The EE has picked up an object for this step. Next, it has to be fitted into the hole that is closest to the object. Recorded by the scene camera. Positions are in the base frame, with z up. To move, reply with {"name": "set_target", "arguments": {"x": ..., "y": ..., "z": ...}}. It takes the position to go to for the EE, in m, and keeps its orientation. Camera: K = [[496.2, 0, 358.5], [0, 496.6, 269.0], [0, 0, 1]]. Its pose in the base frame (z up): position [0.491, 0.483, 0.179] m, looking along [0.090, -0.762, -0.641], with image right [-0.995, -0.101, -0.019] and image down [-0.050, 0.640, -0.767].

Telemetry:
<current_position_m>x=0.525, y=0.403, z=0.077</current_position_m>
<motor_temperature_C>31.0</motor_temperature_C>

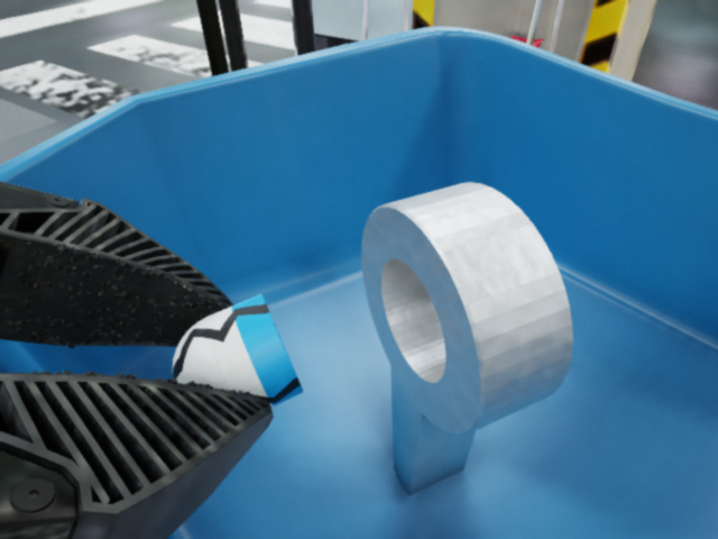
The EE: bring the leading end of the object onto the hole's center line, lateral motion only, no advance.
{"name": "set_target", "arguments": {"x": 0.519, "y": 0.413, "z": 0.081}}
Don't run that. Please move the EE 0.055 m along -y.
{"name": "set_target", "arguments": {"x": 0.525, "y": 0.348, "z": 0.077}}
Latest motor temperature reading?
31.0 C
